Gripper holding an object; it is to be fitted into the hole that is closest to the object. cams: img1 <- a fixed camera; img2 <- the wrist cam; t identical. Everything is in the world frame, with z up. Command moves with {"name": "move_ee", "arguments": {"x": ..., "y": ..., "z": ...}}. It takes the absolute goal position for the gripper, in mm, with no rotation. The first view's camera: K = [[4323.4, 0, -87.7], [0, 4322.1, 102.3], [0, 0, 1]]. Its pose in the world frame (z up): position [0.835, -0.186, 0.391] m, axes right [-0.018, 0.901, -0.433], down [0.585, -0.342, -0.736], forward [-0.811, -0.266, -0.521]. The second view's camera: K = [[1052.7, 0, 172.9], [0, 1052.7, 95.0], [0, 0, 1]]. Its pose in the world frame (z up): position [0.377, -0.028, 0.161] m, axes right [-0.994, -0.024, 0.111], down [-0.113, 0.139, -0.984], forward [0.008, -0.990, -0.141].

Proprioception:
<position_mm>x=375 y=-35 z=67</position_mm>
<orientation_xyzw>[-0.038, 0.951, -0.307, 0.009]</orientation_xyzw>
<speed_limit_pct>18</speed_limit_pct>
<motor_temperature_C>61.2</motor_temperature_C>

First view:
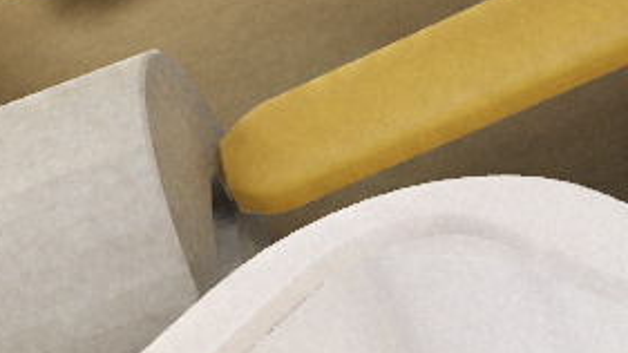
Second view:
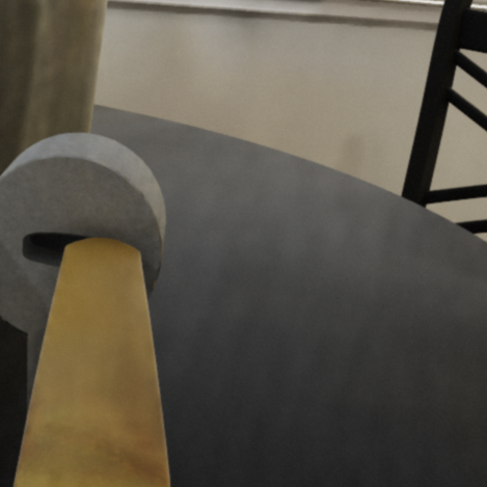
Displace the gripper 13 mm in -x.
{"name": "move_ee", "arguments": {"x": 362, "y": -35, "z": 67}}
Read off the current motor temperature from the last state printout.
61.2 C
